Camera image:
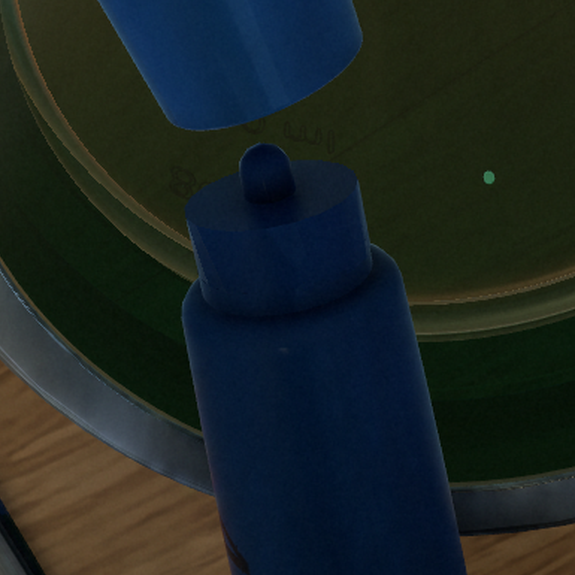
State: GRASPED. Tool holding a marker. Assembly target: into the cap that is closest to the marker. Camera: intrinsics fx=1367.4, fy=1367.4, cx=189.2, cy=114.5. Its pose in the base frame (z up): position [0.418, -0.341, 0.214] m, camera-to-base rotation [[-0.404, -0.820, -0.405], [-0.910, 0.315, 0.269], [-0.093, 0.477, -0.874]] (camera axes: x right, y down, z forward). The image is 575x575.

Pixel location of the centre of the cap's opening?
(264, 75)

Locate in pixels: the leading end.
(260, 144)

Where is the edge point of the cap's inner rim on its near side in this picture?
(280, 107)

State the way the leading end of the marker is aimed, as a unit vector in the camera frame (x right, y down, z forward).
[-0.21, -0.93, -0.29]

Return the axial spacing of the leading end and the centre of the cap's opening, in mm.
5

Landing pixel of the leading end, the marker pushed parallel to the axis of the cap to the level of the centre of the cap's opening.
(234, 87)

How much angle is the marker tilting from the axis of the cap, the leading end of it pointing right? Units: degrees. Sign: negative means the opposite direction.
+12

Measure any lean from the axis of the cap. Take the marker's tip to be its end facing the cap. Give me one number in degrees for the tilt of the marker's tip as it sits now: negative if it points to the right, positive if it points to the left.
-12°

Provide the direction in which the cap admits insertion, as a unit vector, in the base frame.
[1.00, 0.00, -0.06]

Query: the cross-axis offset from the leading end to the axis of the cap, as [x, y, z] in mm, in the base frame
[0.0, -2.2, -0.2]

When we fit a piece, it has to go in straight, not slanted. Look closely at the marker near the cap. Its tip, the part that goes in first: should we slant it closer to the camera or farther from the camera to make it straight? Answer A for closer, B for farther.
A

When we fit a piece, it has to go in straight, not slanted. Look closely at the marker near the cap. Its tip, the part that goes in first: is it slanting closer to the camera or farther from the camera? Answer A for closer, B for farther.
B

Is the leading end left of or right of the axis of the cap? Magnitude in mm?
2 mm left

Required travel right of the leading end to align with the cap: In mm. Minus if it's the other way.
+2
